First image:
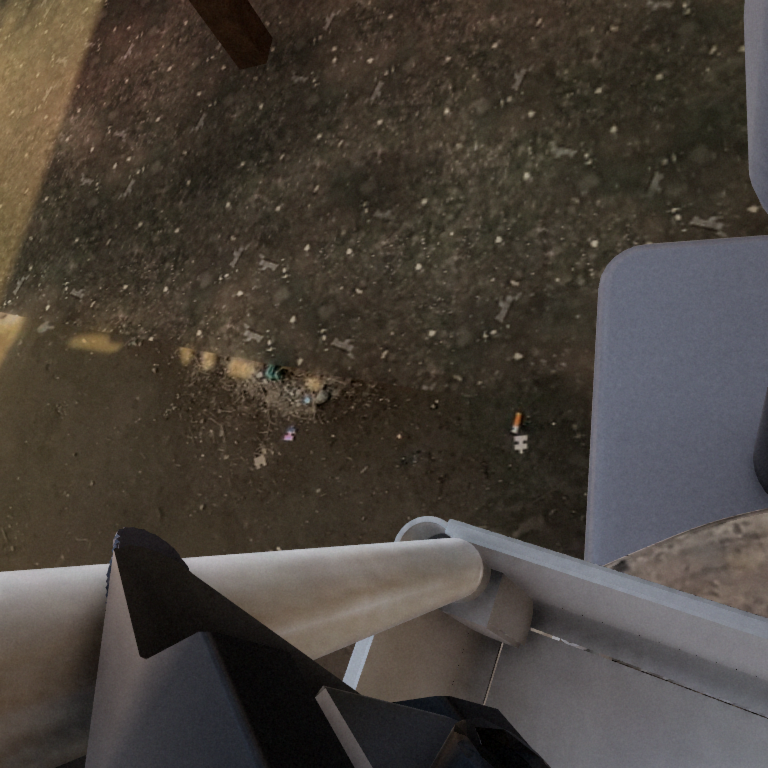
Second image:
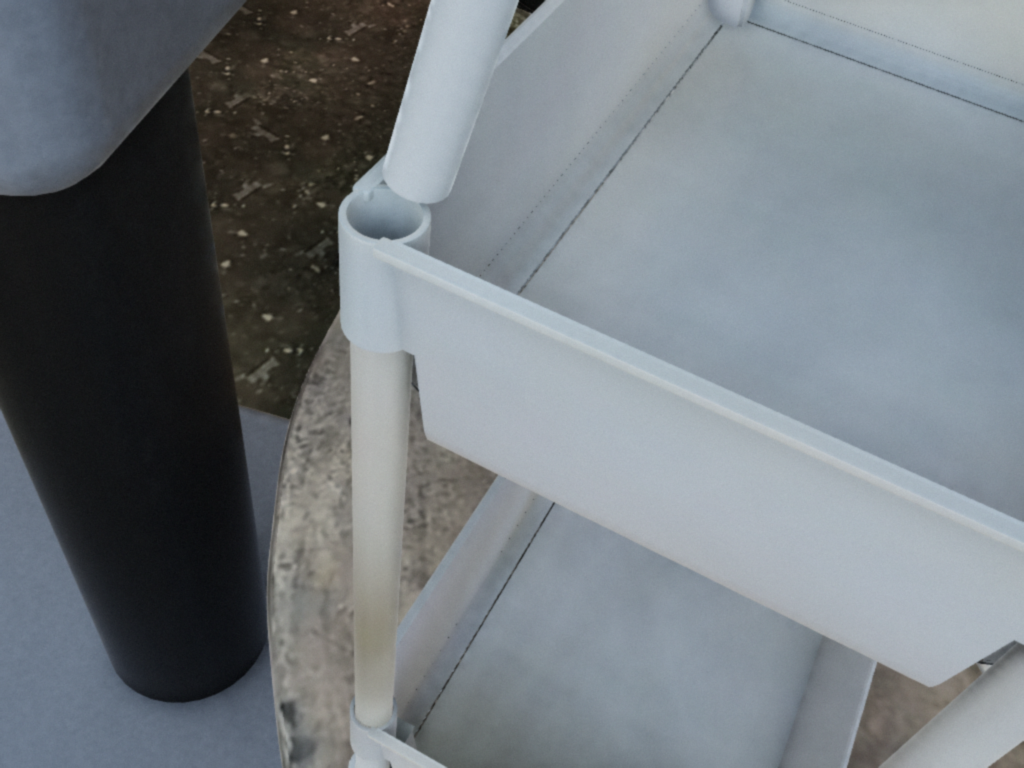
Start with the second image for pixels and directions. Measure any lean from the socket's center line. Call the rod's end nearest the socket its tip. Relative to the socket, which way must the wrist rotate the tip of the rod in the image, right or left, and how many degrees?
Right, 12 degrees
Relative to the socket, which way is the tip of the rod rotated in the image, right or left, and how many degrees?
Left, 12 degrees
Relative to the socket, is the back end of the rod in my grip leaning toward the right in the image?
Yes
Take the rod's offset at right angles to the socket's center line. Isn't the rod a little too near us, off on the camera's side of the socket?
No
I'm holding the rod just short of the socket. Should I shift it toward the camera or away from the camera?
I should shift it toward the camera.
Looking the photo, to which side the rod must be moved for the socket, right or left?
Left
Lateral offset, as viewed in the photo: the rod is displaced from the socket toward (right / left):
Right
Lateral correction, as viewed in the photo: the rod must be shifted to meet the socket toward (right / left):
Left
